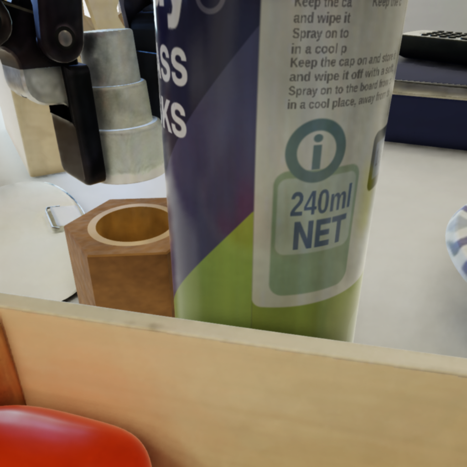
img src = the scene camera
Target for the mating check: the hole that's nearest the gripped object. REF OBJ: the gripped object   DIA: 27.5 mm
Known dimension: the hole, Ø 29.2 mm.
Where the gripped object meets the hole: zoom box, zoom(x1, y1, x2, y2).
zoom(20, 40, 310, 330)
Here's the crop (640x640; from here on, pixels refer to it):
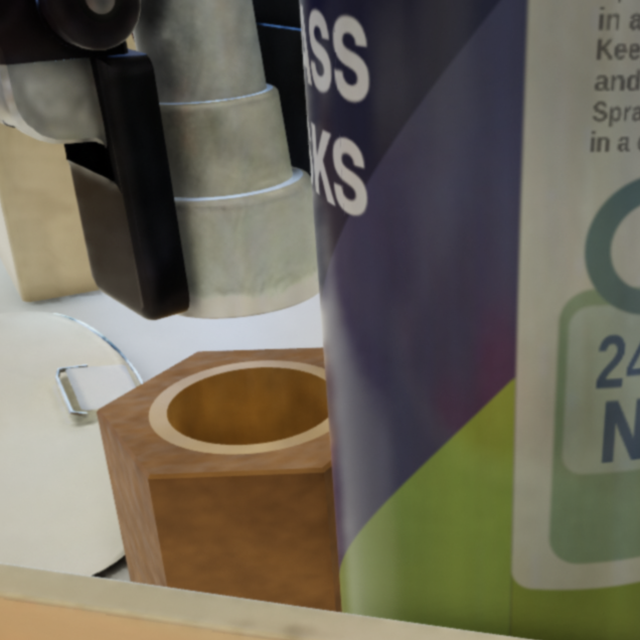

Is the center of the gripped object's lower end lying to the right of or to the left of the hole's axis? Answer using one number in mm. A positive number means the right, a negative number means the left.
0.4

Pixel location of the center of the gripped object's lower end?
(242, 290)

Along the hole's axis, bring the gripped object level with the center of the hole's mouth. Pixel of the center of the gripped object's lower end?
(256, 403)

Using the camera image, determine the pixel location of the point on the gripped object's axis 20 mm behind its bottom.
(222, 167)

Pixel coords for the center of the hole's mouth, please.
(253, 403)

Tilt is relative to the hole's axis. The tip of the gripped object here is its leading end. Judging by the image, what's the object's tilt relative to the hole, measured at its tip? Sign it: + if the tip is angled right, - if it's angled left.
2°

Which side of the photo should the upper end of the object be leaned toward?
The right.

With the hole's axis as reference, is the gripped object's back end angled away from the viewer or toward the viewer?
away

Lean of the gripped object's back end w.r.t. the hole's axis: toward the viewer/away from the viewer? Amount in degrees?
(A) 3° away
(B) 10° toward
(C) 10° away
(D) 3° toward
A
